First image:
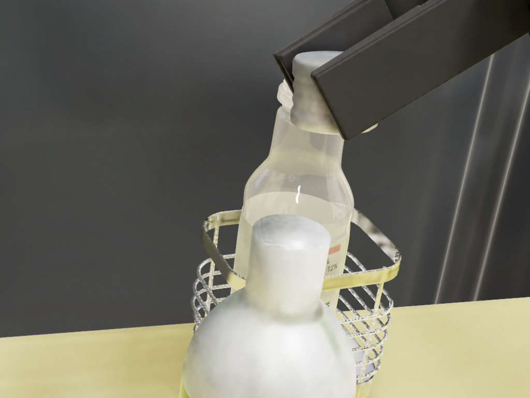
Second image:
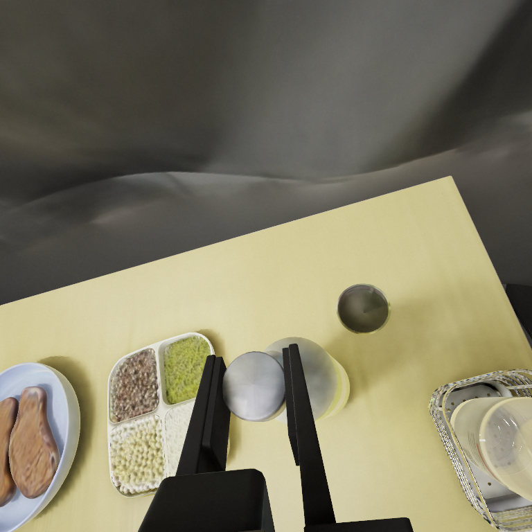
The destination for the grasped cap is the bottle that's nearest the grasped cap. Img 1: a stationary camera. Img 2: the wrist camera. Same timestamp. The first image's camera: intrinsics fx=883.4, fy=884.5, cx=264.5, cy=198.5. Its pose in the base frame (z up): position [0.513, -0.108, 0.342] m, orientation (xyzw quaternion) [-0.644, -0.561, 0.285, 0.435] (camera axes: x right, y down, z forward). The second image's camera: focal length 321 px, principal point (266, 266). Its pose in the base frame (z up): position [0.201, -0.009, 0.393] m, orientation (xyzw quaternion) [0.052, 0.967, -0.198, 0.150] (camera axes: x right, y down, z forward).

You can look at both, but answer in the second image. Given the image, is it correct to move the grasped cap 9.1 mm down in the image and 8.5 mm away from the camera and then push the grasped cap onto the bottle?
Not yet. That move goes the wrong way. Swing the grasped cap's rear end 5° down in the image and 9° away from the camera, pivoting on its leading end. Shift the grasped cap 9.1 mm up in the image and 8.5 mm away from the camera. Then guide it straight on.
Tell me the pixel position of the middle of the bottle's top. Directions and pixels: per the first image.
(291, 233)
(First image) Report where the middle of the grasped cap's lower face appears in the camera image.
(333, 125)
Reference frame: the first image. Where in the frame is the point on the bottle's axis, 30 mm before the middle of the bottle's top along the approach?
(303, 154)
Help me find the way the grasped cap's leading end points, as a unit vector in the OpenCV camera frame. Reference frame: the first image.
[-0.03, 0.95, 0.32]
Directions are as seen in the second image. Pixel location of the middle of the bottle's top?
(271, 373)
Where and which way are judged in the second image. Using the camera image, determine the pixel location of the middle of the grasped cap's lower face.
(261, 389)
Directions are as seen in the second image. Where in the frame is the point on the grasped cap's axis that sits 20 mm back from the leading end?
(254, 385)
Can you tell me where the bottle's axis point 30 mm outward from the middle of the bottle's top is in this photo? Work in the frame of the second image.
(254, 369)
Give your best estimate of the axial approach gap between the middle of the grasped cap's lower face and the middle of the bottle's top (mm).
37.8 mm
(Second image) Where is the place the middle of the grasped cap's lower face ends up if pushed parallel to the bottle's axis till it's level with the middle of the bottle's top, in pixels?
(282, 391)
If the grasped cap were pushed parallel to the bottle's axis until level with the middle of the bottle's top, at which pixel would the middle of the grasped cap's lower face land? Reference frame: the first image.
(316, 224)
